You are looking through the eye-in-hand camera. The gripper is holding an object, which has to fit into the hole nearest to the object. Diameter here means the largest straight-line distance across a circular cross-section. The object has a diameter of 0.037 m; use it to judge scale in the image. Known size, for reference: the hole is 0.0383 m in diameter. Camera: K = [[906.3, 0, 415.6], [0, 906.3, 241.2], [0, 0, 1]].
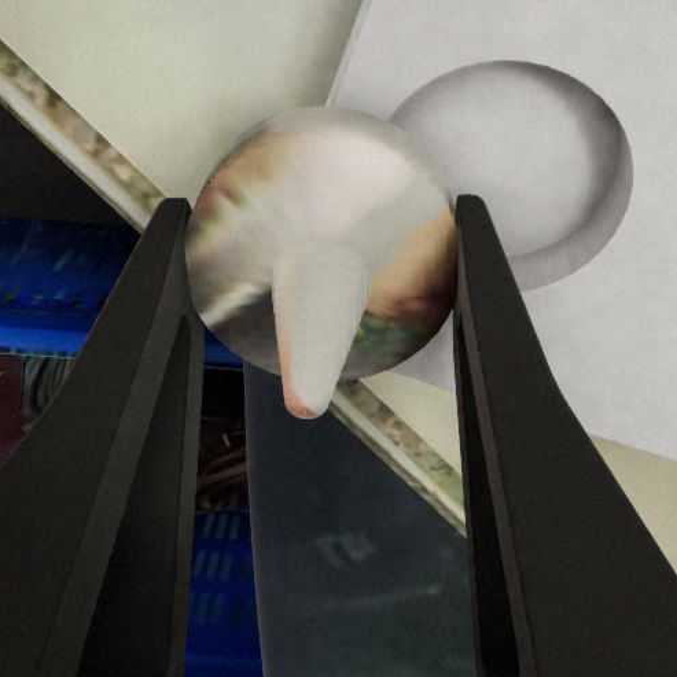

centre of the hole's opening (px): [500, 186]
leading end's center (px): [328, 225]
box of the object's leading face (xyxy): [199, 105, 454, 331]
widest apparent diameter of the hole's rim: 265 px
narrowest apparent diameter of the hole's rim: 232 px
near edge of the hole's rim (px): [514, 60]
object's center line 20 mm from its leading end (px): [319, 298]
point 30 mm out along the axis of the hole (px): [512, 306]
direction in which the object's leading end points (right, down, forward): [-0.03, -0.47, 0.88]
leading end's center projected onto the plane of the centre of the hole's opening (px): [331, 212]
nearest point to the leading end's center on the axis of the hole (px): [501, 199]
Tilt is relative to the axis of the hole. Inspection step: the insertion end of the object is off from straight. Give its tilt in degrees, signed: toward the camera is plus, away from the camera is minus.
-4°
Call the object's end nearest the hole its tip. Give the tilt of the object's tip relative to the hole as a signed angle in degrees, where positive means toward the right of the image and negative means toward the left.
-3°
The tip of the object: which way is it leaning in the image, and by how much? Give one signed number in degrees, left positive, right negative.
3°
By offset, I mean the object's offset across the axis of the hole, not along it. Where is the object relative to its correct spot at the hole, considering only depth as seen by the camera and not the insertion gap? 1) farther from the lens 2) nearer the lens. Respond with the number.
1
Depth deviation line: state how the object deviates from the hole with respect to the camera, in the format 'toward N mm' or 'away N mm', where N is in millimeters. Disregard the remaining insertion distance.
away 6 mm
